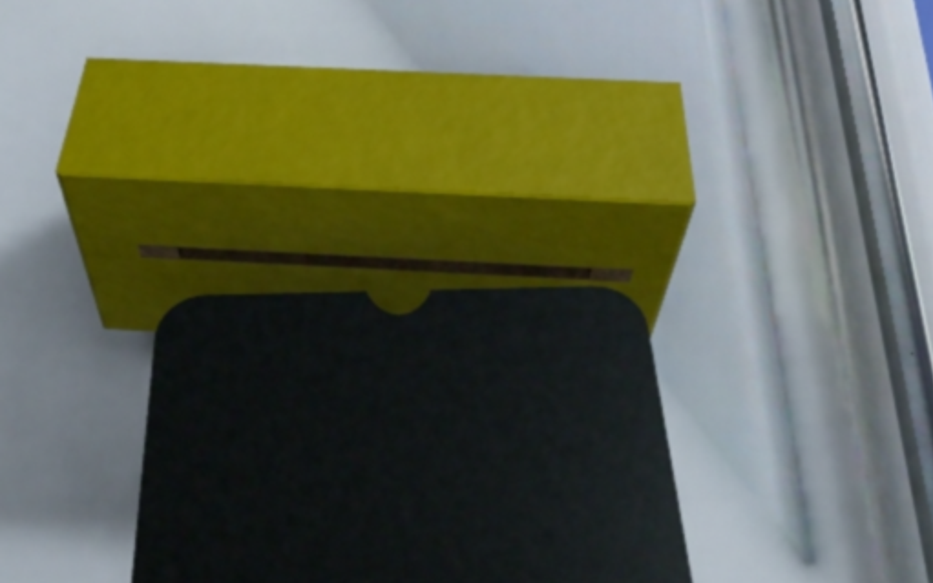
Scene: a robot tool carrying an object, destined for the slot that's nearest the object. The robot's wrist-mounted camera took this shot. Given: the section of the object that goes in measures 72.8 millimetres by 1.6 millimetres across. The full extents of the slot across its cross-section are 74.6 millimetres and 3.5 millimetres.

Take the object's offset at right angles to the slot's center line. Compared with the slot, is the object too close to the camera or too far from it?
Too close

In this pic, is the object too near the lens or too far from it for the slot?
Too near

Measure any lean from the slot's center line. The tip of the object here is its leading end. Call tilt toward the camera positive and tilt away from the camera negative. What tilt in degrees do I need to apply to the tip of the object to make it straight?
-2°

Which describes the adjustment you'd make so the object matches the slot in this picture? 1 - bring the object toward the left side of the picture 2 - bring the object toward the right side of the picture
1

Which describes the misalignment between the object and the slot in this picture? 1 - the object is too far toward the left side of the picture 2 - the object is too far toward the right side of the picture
2

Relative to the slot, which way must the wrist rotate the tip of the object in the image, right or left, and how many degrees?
Right, 4 degrees
